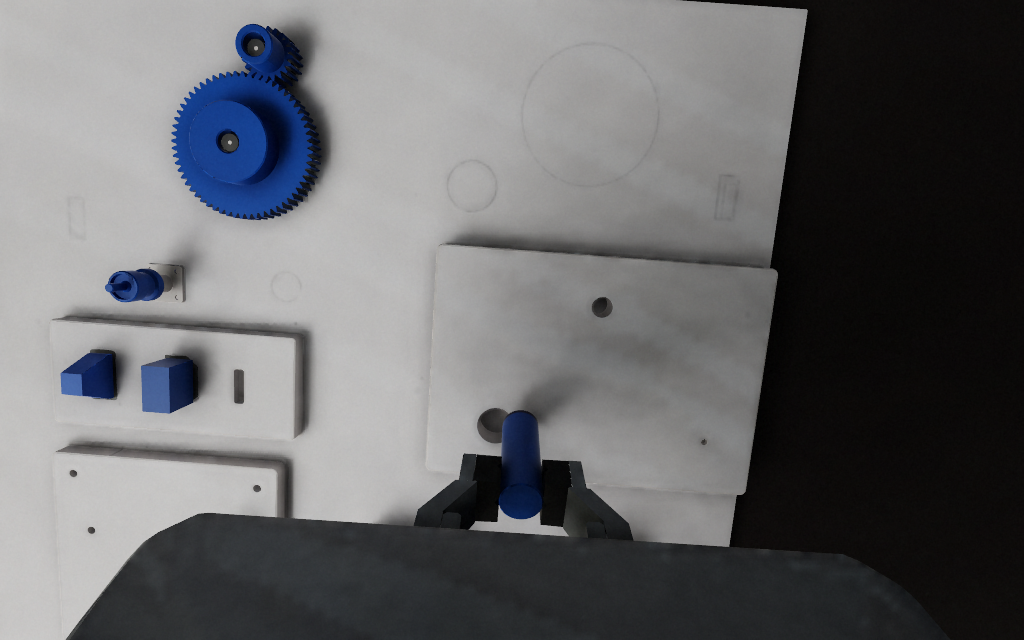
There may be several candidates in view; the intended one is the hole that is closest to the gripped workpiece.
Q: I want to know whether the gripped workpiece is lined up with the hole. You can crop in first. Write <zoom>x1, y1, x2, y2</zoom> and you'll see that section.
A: <zoom>460, 360, 650, 550</zoom>
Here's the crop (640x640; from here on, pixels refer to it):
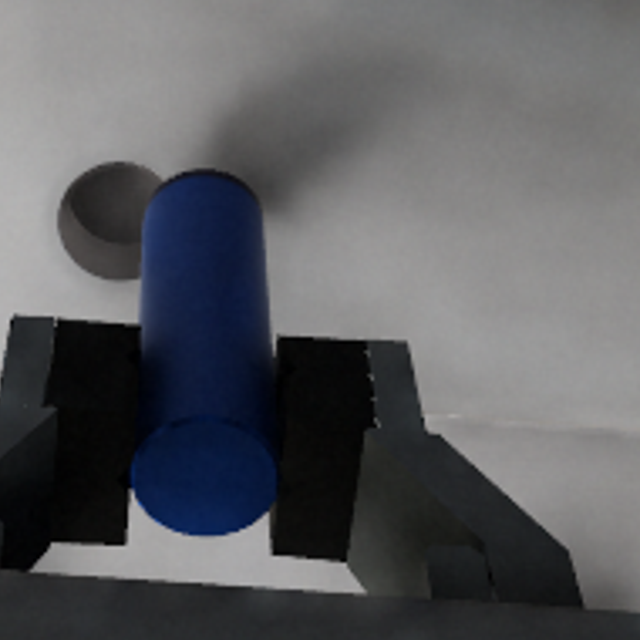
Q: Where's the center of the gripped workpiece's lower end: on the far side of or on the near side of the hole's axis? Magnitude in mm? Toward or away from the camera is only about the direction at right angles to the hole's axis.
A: Near side, 4.4 mm
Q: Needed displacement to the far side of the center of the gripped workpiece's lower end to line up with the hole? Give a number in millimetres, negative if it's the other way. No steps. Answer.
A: 4.4
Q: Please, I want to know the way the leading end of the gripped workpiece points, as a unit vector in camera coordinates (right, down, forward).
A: [0.01, -0.35, 0.94]
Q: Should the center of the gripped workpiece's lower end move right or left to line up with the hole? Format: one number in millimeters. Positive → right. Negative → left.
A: -11.2
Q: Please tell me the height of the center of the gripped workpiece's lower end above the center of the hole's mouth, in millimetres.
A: 8.4 mm
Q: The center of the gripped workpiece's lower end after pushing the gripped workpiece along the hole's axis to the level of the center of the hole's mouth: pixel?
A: (203, 197)
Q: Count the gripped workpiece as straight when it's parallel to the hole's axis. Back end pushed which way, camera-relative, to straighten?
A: Toward the camera.
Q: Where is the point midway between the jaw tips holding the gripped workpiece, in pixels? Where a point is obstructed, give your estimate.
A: (204, 369)
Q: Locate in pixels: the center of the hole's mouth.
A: (119, 222)
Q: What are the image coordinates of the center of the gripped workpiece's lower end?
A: (203, 219)
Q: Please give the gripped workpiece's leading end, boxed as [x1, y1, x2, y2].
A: [143, 167, 263, 270]
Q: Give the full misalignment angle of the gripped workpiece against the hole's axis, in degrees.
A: 12.8 deg
